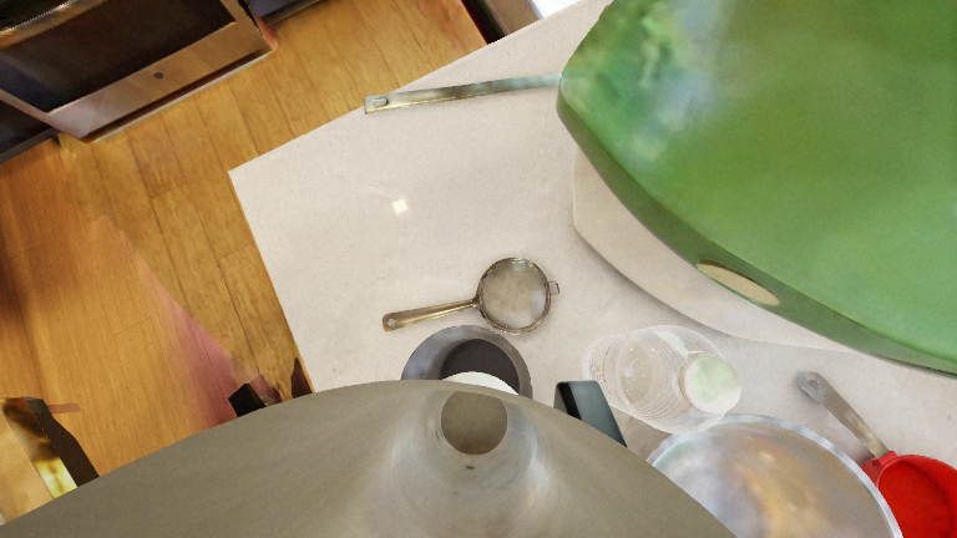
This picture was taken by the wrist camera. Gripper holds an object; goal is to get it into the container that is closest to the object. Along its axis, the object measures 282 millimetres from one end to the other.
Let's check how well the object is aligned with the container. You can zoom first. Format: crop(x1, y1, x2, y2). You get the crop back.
crop(320, 168, 690, 538)
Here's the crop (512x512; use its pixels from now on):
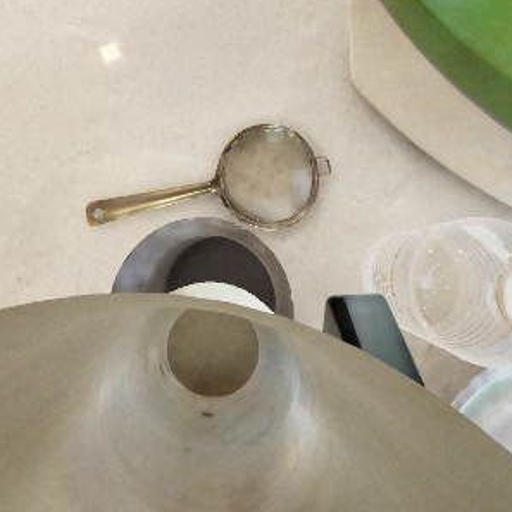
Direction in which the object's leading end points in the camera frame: [-0.01, 0.28, 0.96]
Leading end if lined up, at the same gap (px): [199, 313]

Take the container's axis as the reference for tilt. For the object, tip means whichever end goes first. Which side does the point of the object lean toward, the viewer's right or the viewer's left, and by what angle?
The viewer's left, 4°

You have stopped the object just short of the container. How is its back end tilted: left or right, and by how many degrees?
Right, 4°

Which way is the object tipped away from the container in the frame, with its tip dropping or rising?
dropping

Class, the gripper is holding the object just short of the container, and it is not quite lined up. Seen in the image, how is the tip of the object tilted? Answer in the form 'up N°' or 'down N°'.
down 4°

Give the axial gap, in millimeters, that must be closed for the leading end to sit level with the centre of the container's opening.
Unclear from nearly end-on: roughly 0 to 15 mm. A side view would settle it.

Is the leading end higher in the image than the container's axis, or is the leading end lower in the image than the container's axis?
Lower

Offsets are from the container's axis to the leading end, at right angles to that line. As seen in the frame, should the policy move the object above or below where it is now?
Above
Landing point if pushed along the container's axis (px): [215, 340]
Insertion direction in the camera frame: [0.06, 0.21, 0.98]
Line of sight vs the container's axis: 7°

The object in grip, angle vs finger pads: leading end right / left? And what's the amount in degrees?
1° right
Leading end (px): [214, 341]
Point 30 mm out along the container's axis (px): [193, 318]
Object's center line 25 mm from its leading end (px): [214, 345]
